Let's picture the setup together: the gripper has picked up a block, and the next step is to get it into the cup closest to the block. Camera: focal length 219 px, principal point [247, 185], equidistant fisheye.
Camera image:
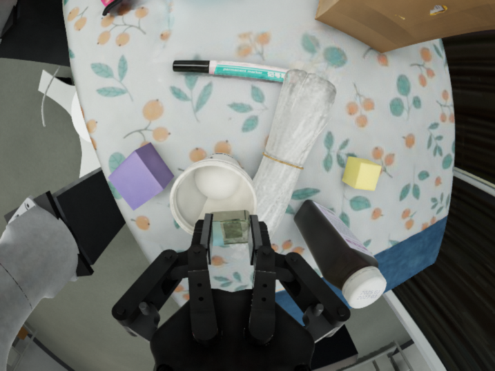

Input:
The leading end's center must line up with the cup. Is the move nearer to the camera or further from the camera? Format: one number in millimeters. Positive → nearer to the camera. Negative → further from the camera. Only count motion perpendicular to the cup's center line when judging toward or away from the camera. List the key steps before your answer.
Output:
Leading end at [230, 222], cup at [213, 206]
Gap along the axis ≈ 4.4 mm
Pushed straight in, it lands at [230, 219]
Its miss has a component of 12.4 px further from the camera
Scale that way ≈ 1.03 px/mm
Offset = 12.4 / 1.03 = 12.0 mm
=> +12.0
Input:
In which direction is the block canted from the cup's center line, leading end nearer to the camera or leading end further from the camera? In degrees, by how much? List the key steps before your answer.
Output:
If it were straight, the block would be seen about 29° from end-on
It's seen about 39° from end-on
Its rear end leans 39 - 29 = 10° further from the camera, so its leading end points nearer to the camera
=> nearer, 10°
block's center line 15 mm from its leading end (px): [230, 234]
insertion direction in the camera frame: [-0.07, -0.33, 0.94]
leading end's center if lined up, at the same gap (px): [212, 208]
